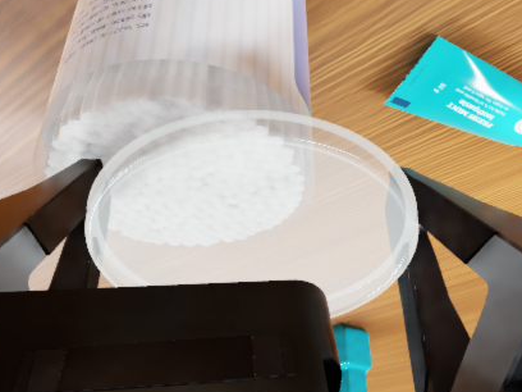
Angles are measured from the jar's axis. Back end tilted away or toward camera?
toward
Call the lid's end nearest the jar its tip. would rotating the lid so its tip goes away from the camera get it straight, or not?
no
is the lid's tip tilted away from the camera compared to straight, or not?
yes
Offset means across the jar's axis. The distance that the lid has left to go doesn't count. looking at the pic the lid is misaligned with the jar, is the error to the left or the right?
to the right
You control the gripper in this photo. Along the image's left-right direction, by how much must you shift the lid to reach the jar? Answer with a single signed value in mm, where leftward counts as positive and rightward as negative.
+20.5 mm
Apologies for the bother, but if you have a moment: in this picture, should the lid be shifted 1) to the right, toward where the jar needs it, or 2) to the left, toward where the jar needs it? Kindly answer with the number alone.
2
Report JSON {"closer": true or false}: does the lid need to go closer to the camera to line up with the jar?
{"closer": false}
